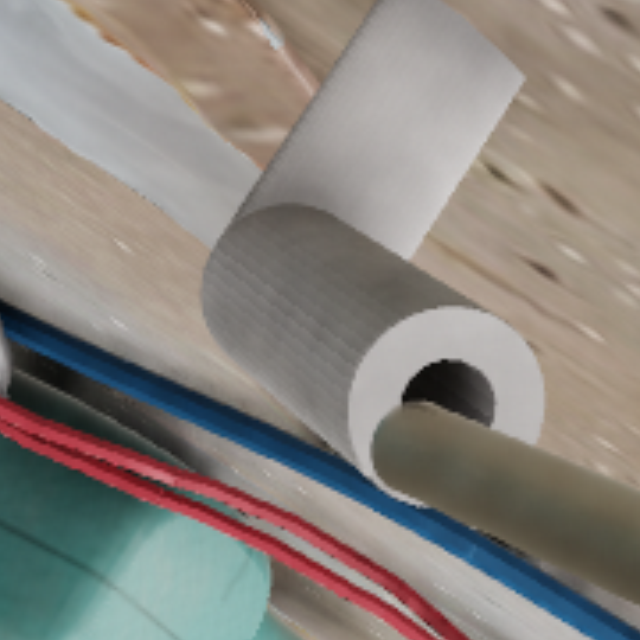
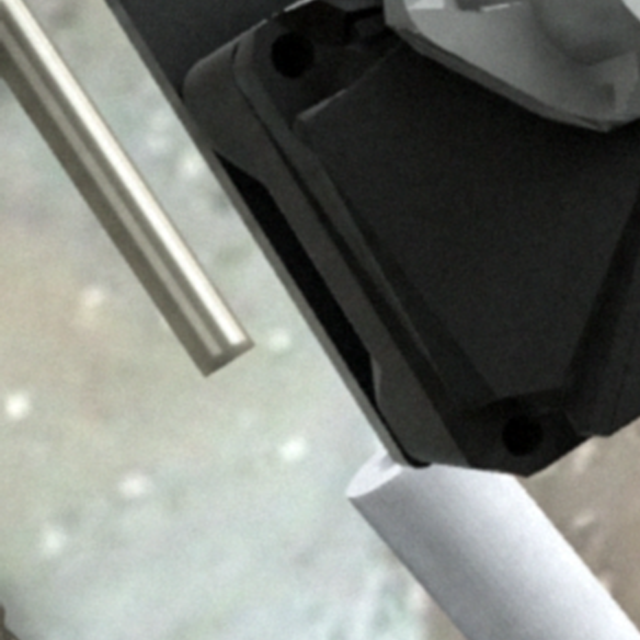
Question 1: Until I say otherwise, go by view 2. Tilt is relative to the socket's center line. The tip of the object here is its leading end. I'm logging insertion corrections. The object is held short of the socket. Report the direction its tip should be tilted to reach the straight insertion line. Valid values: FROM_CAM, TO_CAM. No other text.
FROM_CAM

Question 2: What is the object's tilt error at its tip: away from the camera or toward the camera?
The tip is off by 9° toward the camera.

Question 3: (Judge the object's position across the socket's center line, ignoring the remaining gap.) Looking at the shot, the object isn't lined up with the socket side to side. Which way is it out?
Left

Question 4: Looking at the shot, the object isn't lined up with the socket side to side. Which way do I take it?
Right

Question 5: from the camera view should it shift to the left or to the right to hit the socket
to the right

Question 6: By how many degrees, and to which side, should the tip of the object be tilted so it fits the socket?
6° to the right

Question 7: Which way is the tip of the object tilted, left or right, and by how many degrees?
Left, 6 degrees

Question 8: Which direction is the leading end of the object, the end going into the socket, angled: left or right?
left

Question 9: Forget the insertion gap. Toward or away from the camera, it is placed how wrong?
Too much toward the camera

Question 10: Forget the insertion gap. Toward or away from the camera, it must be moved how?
Away from the camera
